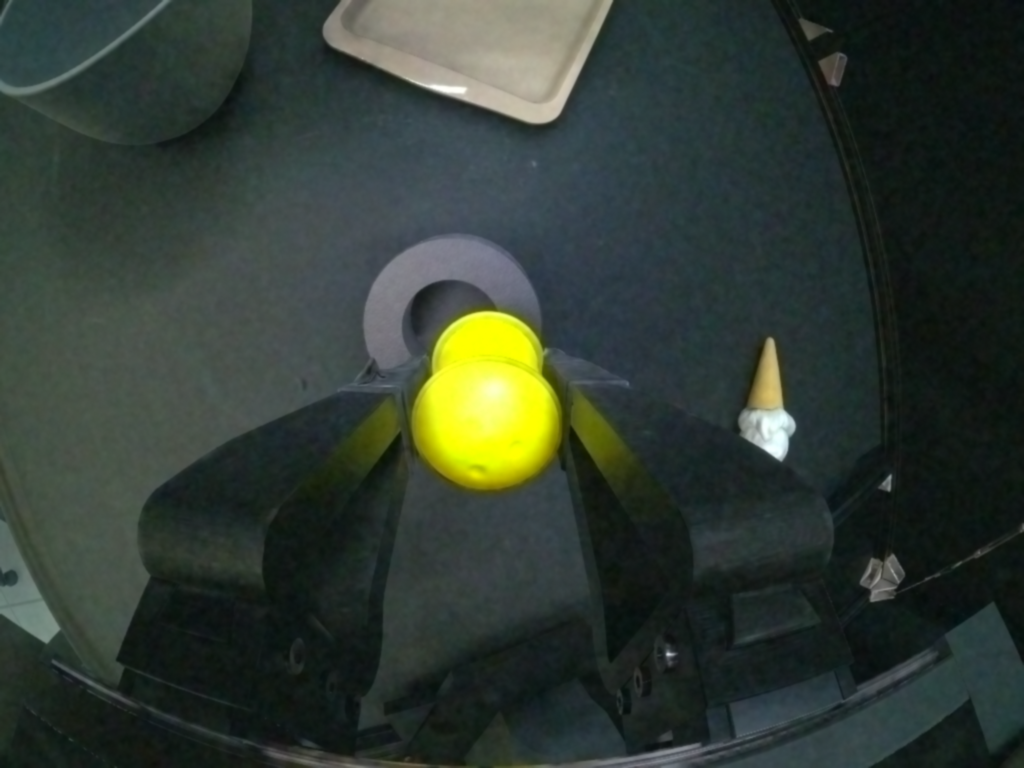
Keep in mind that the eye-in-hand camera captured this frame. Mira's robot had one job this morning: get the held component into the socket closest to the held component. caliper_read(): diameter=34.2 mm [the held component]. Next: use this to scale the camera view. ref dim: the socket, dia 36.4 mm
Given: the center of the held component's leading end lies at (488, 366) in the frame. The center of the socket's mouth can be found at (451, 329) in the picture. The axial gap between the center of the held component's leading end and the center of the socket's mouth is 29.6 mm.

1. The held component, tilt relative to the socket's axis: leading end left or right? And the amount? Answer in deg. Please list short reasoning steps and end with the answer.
Leading end at (488, 366)
30 mm back along its center line: (487, 407)
If it were straight, that would be at (488, 408)
The difference has a component of 0.8 px left
At about 4.17 px/mm, that's 0.8 / 4.17 = 0.2 mm
Its rear end leans asin(0.2 / 30) = 0° that way
Answer: 0°
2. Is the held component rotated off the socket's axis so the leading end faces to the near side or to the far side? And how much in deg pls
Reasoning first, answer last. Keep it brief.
If it were straight, the held component would be seen about 20° from end-on
It's seen about 19° from end-on
Its rear end leans 20 - 19 = 1° to the near side, so its leading end points to the far side
Answer: Far side, 1°
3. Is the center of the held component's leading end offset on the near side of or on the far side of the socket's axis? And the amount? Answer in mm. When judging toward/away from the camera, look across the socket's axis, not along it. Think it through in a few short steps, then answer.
Leading end at (488, 366), socket at (451, 329)
Gap along the axis ≈ 29.6 mm
Pushed straight in, it lands at (488, 338)
Its miss has a component of 3.5 px to the far side
Scale that way ≈ 2.64 px/mm
Offset = 3.5 / 2.64 = 1.3 mm
Answer: Far side, 1.3 mm
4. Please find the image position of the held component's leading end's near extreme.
(498, 311)
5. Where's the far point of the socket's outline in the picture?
(444, 375)
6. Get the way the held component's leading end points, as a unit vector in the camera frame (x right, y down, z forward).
[-0.04, -0.37, 0.93]
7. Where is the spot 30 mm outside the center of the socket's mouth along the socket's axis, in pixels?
(442, 355)
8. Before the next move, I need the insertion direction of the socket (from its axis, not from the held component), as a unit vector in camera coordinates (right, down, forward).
[-0.05, -0.38, 0.92]
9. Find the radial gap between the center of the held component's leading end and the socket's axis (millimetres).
14.2 mm
